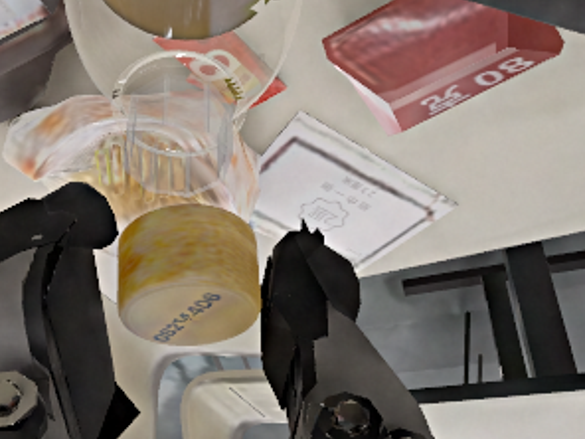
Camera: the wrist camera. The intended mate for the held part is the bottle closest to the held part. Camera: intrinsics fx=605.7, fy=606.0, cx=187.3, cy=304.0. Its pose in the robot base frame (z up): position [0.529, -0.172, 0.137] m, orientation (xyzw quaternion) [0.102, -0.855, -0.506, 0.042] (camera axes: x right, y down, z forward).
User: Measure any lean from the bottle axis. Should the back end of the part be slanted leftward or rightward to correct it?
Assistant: It should be slanted leftward.
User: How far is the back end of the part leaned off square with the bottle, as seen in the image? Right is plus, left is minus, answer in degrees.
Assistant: 3.4°
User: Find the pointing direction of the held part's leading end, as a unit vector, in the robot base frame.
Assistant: [0.06, 0.02, -1.00]
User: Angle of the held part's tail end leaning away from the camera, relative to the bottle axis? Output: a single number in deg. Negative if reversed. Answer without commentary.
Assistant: -0.8
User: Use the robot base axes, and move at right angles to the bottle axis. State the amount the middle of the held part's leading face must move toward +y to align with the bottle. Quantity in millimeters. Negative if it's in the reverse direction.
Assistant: -7.2
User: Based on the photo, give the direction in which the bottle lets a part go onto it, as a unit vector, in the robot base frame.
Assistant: [0.00, 0.00, -1.00]
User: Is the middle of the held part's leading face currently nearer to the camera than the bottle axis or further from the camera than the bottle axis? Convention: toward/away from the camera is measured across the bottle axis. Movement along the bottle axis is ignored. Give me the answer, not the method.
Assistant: Further
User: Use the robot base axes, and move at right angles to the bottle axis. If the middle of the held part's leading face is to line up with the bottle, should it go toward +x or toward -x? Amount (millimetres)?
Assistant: 4.3 mm +x
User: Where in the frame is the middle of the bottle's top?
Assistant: [177, 162]
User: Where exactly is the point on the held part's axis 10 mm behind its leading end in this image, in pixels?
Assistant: [188, 287]
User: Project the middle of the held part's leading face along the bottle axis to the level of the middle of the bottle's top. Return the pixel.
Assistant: [189, 187]
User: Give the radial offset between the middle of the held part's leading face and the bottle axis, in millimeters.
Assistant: 8.4
